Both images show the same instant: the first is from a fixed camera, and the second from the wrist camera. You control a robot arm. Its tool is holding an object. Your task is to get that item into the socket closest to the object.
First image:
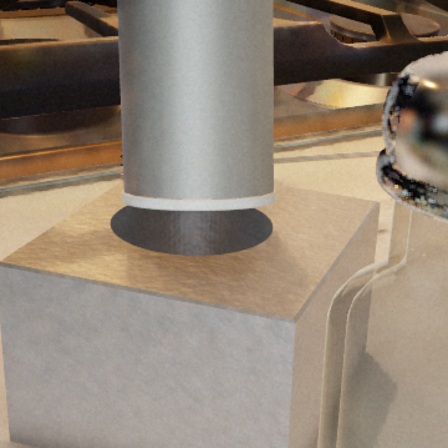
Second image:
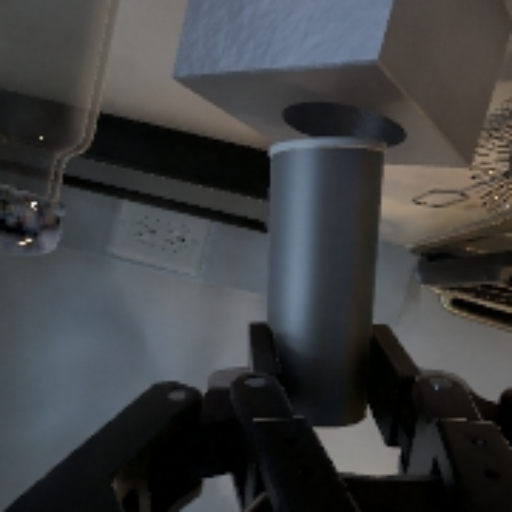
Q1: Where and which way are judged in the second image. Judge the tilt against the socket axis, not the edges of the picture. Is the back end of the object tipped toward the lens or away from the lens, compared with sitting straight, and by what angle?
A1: Away from the lens, 6°
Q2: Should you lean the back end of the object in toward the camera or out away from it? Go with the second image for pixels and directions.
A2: toward
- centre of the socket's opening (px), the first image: (192,223)
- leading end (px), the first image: (199,201)
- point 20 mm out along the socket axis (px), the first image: (193,136)
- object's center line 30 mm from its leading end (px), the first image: (196,59)
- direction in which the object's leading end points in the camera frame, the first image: [-0.02, 0.98, 0.22]
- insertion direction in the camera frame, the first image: [-0.09, 0.90, 0.43]
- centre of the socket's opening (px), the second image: (342,127)
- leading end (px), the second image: (326,147)
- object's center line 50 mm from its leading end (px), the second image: (318,319)
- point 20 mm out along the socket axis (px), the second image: (324,197)
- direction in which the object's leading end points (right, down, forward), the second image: [0.01, -0.98, -0.21]
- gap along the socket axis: 6.3 mm
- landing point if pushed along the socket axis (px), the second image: (332,124)
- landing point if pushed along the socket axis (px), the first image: (199,228)
